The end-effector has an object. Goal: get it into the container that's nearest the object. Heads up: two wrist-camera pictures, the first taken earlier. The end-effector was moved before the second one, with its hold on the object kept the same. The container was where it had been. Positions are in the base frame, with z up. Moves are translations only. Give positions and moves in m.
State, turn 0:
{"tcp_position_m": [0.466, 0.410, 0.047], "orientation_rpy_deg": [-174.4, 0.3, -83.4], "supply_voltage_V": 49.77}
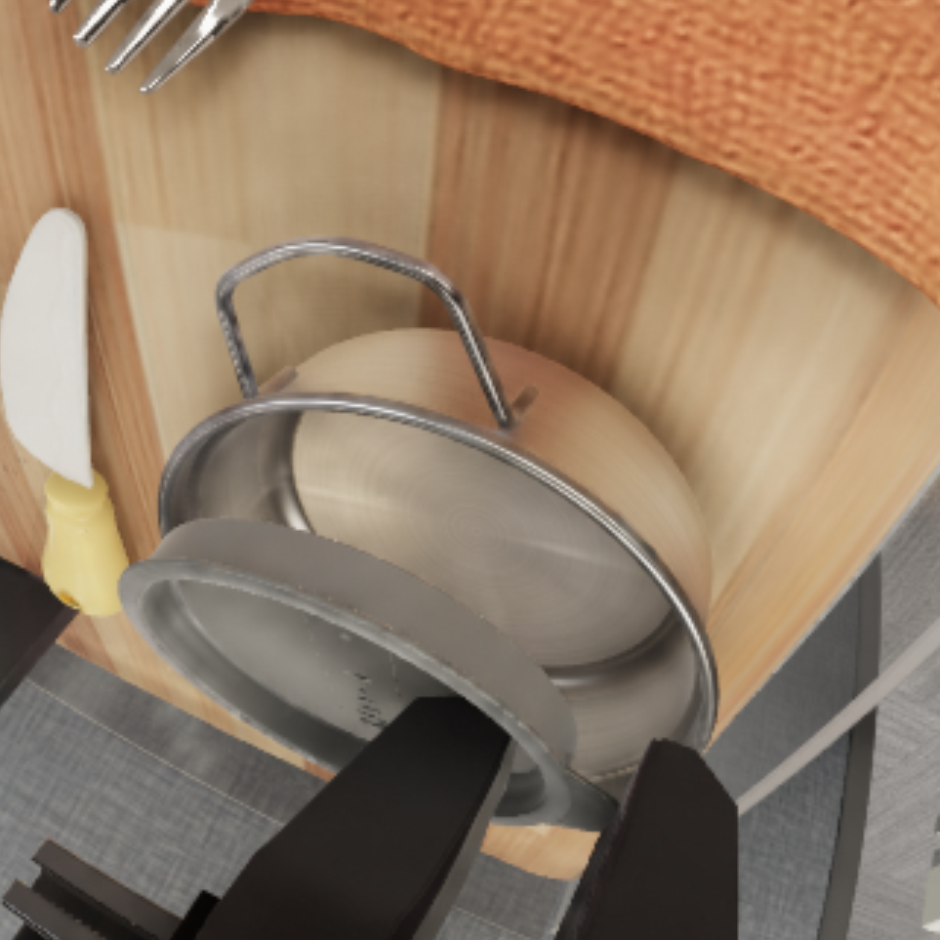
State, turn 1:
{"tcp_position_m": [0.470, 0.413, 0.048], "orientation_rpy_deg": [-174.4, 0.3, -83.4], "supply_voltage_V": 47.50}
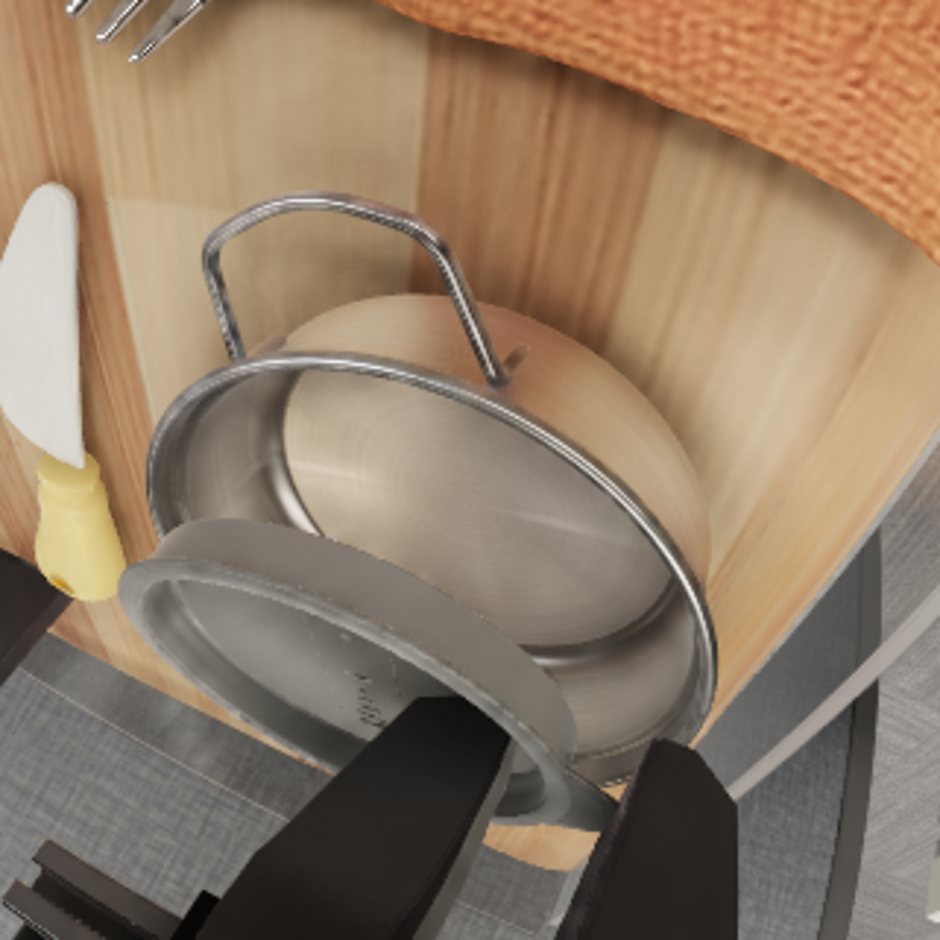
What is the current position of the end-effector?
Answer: [0.470, 0.413, 0.048]

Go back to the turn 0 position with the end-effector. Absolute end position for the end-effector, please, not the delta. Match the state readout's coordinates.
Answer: [0.466, 0.410, 0.047]
